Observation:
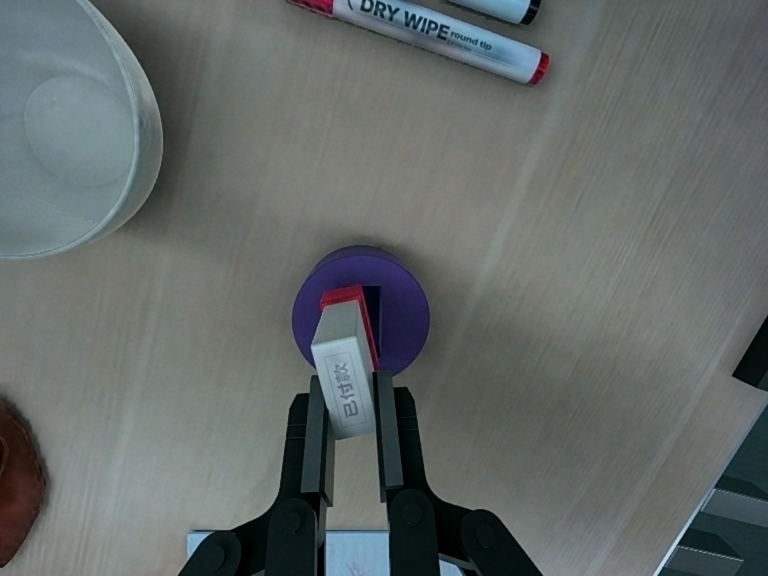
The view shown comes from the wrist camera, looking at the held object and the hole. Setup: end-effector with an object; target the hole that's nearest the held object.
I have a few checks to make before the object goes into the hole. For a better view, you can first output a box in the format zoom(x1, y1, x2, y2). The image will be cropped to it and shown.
zoom(210, 220, 430, 440)
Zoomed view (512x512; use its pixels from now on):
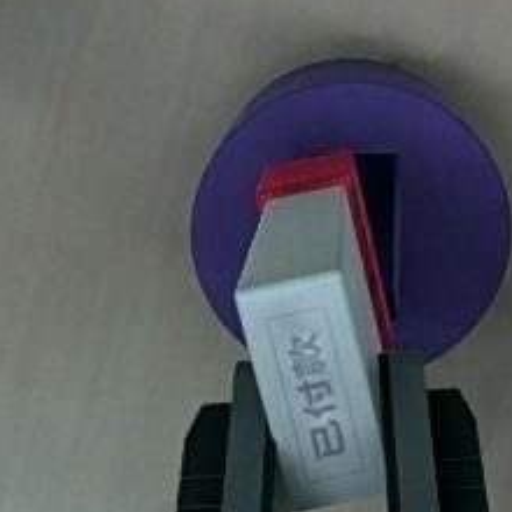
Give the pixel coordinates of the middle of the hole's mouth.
(353, 239)
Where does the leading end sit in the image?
(328, 241)
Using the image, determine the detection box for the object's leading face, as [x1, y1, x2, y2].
[265, 147, 388, 331]
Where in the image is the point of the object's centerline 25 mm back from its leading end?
(325, 285)
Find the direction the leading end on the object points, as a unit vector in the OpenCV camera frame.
[-0.06, -0.22, 0.97]
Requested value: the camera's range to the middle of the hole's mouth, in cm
19.4 cm
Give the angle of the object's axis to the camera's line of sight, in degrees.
19
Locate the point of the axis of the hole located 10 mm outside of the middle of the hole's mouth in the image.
(354, 255)
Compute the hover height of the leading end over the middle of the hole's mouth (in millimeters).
13.9
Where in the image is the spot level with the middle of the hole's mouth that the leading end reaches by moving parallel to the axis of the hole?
(329, 221)
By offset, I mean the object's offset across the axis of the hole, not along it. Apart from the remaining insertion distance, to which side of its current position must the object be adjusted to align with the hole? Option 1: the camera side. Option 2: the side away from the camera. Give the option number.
2
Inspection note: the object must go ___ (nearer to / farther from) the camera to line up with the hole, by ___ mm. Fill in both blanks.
Farther from, 4.5 mm
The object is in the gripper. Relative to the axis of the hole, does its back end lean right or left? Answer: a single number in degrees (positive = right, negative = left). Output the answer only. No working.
-1
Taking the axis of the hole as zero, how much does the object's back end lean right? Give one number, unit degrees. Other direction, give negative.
-1
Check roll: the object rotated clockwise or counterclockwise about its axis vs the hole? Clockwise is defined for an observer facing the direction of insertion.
Counterclockwise
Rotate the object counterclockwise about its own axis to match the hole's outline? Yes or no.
No
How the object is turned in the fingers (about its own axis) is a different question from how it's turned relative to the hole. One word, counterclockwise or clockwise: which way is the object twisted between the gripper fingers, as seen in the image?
counterclockwise
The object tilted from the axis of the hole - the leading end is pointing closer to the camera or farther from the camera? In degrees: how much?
1° farther
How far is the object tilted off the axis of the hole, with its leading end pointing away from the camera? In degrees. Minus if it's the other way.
1
